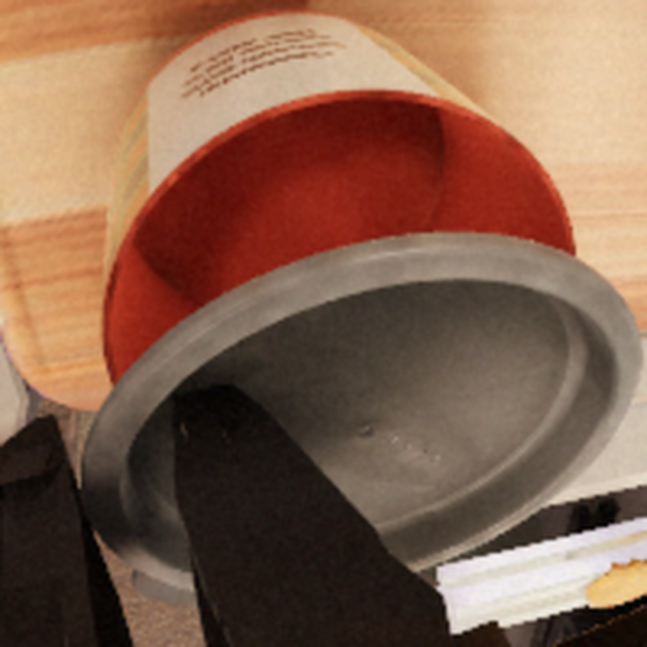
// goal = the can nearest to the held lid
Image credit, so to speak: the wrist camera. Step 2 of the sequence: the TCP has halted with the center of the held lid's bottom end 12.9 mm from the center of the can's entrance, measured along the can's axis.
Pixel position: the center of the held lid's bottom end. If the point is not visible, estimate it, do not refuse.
(363, 423)

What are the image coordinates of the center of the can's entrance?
(353, 331)

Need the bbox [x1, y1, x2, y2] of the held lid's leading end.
[125, 241, 580, 541]

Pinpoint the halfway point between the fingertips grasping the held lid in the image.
(128, 481)

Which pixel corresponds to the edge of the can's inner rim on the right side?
(569, 245)

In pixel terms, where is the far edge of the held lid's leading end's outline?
(407, 516)

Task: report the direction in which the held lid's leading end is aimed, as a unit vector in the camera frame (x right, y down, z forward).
[-0.27, -0.80, 0.54]

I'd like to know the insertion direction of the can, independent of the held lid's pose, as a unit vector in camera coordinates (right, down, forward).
[-0.26, -0.65, 0.71]

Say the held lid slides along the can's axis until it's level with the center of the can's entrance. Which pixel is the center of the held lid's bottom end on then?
(338, 360)

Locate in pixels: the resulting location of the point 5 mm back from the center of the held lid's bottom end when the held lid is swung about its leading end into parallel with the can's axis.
(374, 452)

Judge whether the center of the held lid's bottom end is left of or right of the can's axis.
Left

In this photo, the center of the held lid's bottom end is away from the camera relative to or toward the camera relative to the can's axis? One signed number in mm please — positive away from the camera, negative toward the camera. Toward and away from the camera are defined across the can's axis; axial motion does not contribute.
3.5

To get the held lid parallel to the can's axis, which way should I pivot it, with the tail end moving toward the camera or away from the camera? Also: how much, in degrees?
13 deg toward

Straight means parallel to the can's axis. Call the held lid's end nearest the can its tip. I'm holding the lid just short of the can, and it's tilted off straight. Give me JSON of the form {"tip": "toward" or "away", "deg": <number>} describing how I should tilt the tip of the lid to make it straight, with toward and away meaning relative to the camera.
{"tip": "away", "deg": 13}

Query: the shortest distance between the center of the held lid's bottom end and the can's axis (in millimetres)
4.8
